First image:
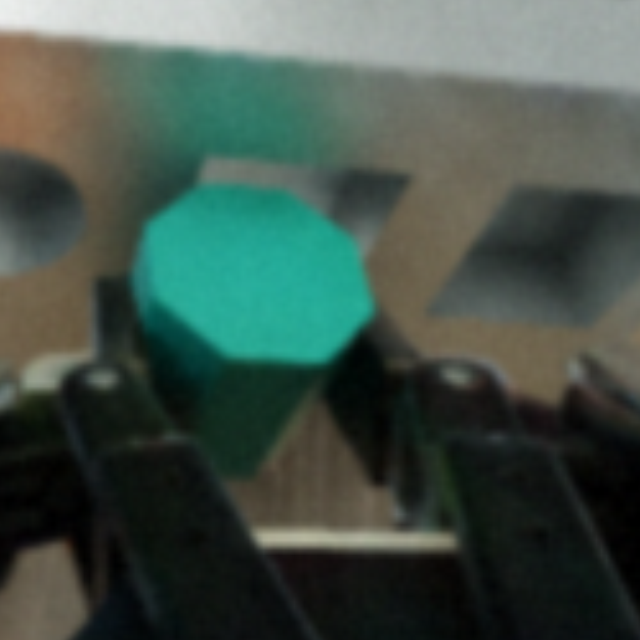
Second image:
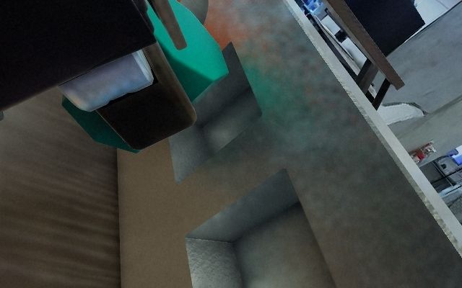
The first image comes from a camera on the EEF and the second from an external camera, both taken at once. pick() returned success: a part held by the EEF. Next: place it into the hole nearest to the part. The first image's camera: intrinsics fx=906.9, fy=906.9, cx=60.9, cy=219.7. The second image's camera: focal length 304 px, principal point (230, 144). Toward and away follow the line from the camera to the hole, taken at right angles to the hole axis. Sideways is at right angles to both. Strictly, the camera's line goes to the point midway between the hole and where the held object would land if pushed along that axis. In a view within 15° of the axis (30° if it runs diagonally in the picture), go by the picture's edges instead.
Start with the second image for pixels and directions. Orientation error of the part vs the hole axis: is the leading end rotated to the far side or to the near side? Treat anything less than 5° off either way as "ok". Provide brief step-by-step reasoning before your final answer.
If it were straight, the part would be seen about 59° from end-on
It's seen about 58° from end-on
Its back end leans 59 - 58 = 1° to the near side, so its leading end points to the far side
=> ok
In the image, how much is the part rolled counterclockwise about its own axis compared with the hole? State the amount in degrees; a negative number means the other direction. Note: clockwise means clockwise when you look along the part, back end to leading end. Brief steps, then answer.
Across its leading end, its midline runs from (156, 125) to (224, 58)
Matched to the hole, that would run from (156, 125) to (224, 57)
So it's rolled about 1° clockwise
=> -1
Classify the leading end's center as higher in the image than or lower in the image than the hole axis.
Higher
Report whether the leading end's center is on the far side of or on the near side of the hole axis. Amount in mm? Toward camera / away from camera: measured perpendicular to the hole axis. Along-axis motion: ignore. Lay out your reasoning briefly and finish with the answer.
The second image: leading end at (187, 94), hole at (204, 112)
The first image: leading end at (215, 255), hole at (277, 239)
Let g be the gap along the axis, d the offset away from the second image's camera, and s the offset downward in the second image
s ≈ -3.2 mm
In the second image it looks 8.5 mm out along the axis: 0.82 g + 0.57 d + 0.01 s = 8.5
In the first image it looks -12.0 mm across the axis (right is positive): -0.98 d + 0.19 s = -12.0
Solving: g = 2.3 mm, d = 11.6 mm
=> 11.6 mm to the far side
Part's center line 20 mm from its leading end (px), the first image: (228, 342)
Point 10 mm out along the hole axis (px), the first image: (284, 281)
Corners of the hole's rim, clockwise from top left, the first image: (206, 156), (413, 174), (336, 308), (162, 294)
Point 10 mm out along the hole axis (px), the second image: (181, 101)
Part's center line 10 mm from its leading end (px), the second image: (166, 83)
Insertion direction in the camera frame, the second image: [0.68, 0.29, 0.67]
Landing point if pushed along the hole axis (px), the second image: (192, 96)
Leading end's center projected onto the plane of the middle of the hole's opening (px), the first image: (214, 246)
